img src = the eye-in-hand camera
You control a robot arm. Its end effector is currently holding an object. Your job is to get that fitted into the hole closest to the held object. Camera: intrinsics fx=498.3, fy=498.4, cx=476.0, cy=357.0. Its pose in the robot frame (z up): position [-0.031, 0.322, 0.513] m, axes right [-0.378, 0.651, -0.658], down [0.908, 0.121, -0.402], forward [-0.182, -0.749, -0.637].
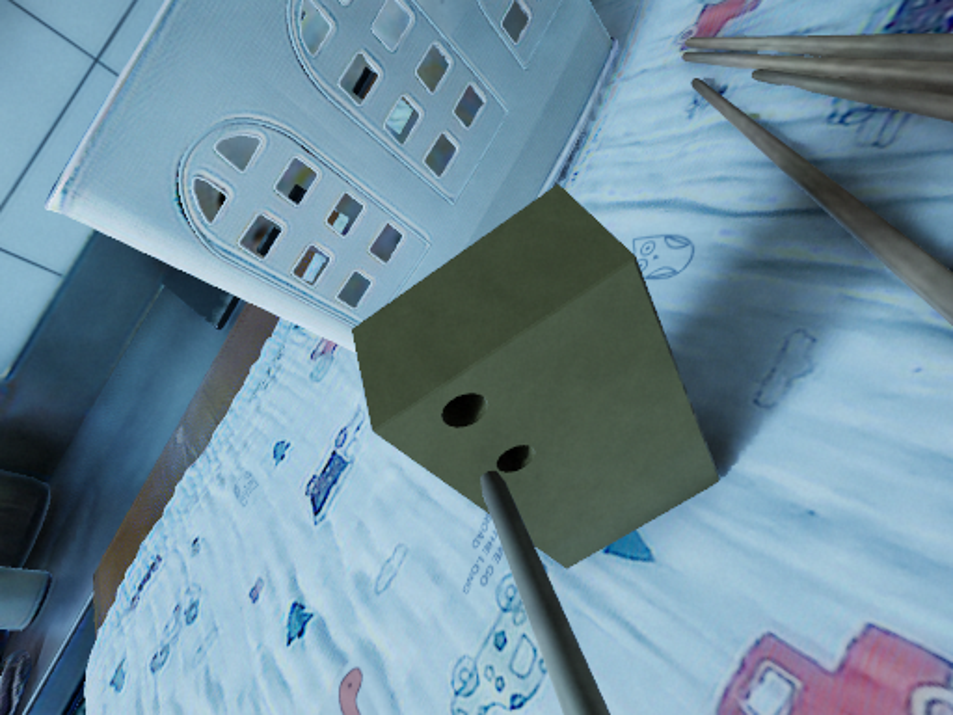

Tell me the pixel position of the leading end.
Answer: [489, 475]
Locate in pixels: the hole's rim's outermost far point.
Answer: [470, 424]
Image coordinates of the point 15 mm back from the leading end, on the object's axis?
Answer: [530, 577]
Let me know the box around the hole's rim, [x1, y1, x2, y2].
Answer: [441, 393, 487, 427]
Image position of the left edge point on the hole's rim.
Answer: [442, 419]
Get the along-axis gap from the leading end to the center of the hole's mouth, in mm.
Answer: 12 mm
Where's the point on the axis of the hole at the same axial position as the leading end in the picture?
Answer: [489, 472]
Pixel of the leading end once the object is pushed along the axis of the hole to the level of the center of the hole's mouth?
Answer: [465, 414]
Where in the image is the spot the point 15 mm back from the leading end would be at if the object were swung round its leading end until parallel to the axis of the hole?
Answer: [528, 575]
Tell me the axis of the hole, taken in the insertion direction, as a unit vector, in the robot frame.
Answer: [-0.59, -0.80, 0.00]
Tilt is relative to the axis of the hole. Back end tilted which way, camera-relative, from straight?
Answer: Away from the camera.
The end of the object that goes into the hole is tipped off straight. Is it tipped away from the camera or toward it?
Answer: toward
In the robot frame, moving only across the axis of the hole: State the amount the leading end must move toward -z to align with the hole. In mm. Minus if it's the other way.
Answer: -1
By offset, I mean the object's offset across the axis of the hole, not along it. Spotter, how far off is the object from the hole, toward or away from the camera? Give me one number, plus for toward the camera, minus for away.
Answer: -1 mm
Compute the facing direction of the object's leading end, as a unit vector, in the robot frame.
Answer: [-0.61, -0.79, 0.06]
